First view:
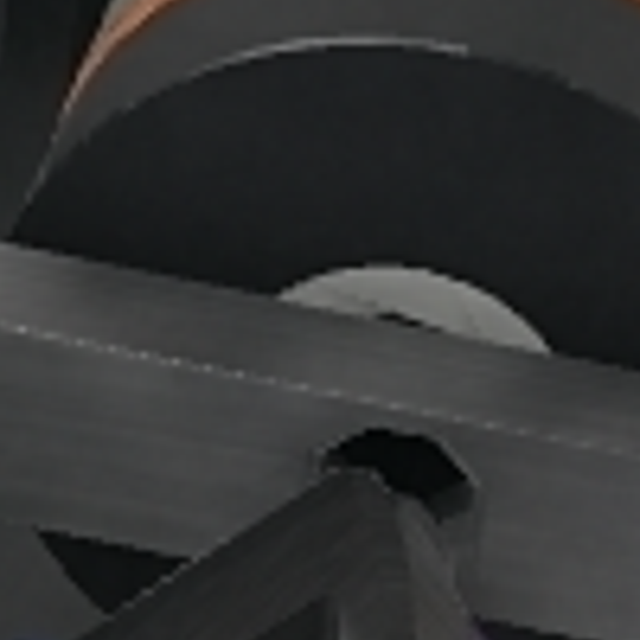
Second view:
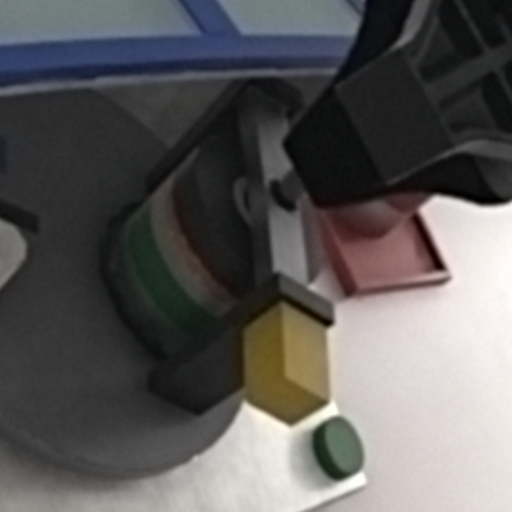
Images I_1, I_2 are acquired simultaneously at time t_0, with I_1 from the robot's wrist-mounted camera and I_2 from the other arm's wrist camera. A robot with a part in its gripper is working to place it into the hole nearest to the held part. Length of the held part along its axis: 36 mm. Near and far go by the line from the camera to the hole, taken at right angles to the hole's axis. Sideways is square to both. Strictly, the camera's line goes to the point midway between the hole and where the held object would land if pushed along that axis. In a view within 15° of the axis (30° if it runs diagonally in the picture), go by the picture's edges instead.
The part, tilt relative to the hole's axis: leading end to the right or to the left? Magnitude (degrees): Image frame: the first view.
Left, 4°
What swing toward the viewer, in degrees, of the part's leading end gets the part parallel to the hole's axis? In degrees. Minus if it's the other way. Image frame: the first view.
-3
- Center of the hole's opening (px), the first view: [389, 506]
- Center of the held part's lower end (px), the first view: [386, 526]
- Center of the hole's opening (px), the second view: [282, 195]
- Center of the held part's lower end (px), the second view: [287, 192]
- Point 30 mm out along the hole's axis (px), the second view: [341, 140]
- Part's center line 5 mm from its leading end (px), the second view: [296, 183]
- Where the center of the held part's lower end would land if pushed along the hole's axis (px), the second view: [283, 196]
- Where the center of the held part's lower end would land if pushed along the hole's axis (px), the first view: [392, 504]
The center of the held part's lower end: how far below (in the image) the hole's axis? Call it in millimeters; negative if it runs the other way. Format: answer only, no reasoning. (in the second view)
+0.2
